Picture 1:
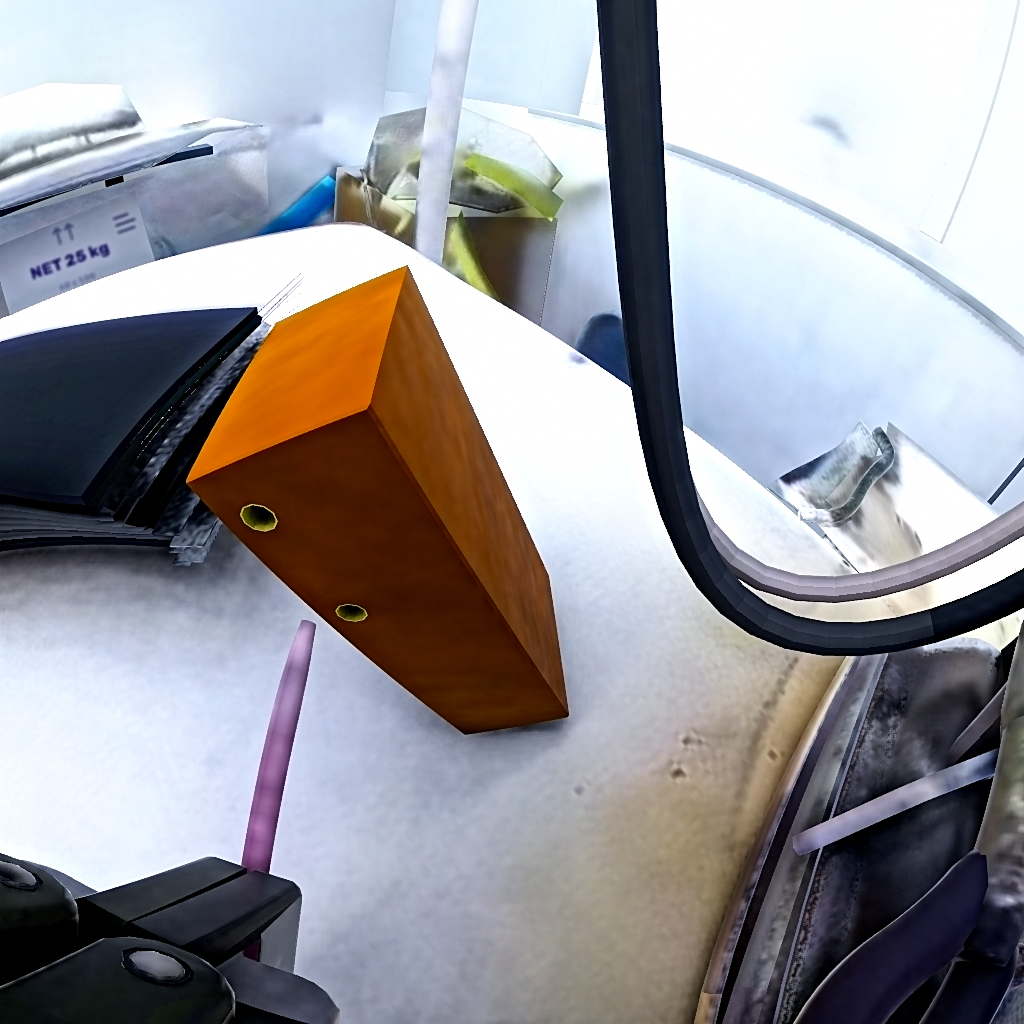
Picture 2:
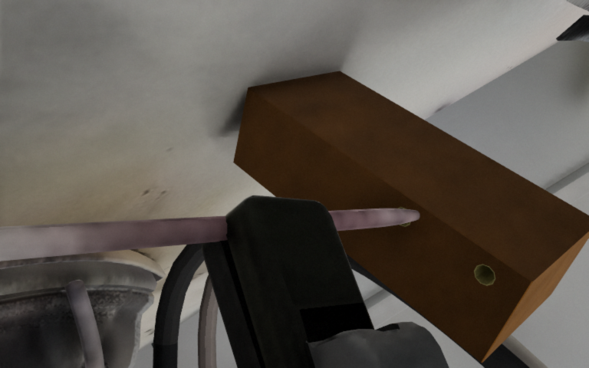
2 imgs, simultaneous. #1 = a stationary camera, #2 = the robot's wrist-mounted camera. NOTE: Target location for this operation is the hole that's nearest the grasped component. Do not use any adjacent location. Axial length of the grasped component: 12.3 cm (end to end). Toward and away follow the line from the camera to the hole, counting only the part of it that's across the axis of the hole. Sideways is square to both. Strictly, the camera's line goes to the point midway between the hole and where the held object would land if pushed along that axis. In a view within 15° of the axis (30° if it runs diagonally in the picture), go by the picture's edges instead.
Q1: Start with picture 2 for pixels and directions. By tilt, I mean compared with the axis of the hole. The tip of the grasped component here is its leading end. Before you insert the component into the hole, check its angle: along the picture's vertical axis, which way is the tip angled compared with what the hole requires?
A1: Down

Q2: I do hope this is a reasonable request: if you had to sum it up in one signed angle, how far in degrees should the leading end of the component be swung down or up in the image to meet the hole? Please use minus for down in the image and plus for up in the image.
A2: +13°

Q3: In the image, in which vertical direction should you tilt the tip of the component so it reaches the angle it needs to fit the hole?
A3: Up

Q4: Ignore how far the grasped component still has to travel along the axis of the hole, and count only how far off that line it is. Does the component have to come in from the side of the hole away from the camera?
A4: No

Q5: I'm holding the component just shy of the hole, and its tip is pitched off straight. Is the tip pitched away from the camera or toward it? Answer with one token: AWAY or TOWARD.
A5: AWAY
